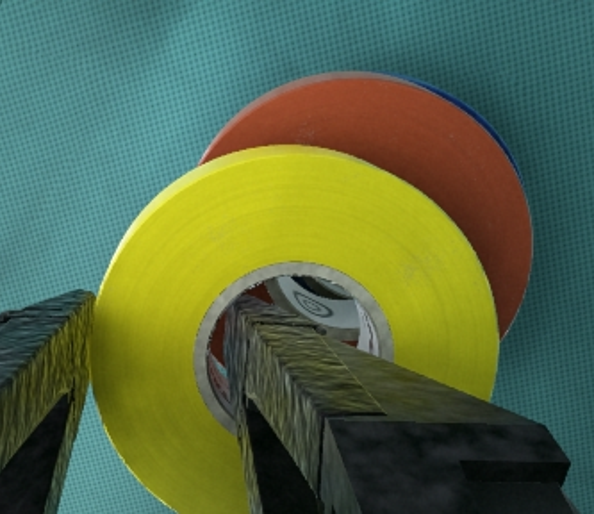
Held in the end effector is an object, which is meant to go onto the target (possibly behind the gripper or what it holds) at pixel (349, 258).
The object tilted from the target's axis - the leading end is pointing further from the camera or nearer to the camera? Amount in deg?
4° further
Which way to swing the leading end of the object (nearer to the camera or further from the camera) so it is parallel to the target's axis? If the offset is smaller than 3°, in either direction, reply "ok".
nearer
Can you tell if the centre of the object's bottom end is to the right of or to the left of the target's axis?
left
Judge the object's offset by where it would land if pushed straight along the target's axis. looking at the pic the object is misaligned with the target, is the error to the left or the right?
to the left
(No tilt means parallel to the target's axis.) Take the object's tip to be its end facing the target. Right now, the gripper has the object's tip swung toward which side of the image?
Left
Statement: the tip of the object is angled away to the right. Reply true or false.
false
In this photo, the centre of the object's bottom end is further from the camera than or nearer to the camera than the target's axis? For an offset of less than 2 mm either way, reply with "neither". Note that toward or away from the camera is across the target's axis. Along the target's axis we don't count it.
further
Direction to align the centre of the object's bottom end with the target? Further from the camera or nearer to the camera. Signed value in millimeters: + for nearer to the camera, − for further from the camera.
+11
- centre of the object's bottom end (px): [283, 329]
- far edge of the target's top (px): [365, 420]
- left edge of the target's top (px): [173, 277]
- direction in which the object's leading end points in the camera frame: [0.00, -0.21, 0.98]
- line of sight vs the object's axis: 18°
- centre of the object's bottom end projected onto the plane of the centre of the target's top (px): [283, 315]
